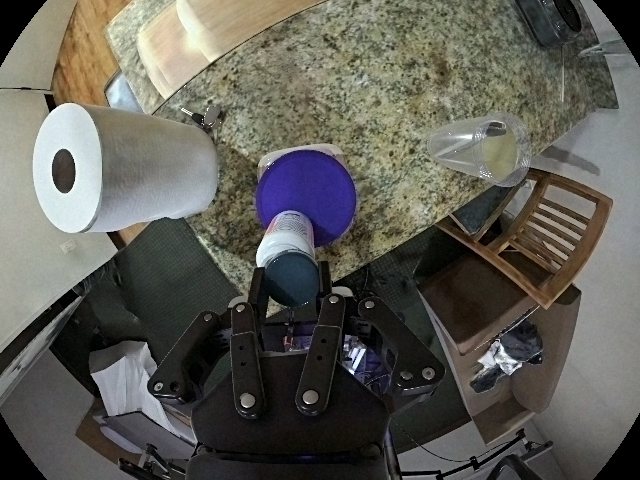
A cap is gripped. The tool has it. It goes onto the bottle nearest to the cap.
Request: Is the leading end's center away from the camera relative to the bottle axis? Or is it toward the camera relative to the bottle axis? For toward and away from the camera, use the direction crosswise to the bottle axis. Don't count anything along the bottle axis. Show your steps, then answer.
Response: Leading end at (293, 275), bottle at (282, 274)
Gap along the axis ≈ 10.1 mm
Pushed straight on, it lands at (294, 268)
Its miss has a component of 6.8 px toward the camera
Scale that way ≈ 1.17 px/mm
Offset = 6.8 / 1.17 = 5.8 mm
So: Toward
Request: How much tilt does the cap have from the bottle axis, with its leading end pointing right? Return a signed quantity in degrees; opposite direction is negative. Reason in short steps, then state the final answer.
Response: Leading end at (293, 275)
10 mm back along its center line: (292, 280)
If it were straight, that would be at (292, 282)
The difference has a component of 0.8 px left
At about 1.48 px/mm, that's 0.8 / 1.48 = 0.5 mm
Its rear end leans asin(0.5 / 10) = 3° that way, so its leading end points right
So: 3
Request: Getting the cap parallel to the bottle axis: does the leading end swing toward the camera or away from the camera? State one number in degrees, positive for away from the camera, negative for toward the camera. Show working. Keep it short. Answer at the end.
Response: If it were straight, the cap would be seen about 28° from end-on
It's seen about 20° from end-on
Its rear end leans 28 - 20 = 8° toward the camera, so its leading end points away from the camera
So: -8
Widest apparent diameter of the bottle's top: 48 px
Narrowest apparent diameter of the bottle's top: 41 px
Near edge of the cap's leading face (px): (297, 249)
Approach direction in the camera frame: [-0.05, -0.35, 0.94]
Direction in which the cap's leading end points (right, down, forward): [-0.02, -0.20, 0.98]
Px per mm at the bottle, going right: 1.3
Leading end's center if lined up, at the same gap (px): (281, 280)
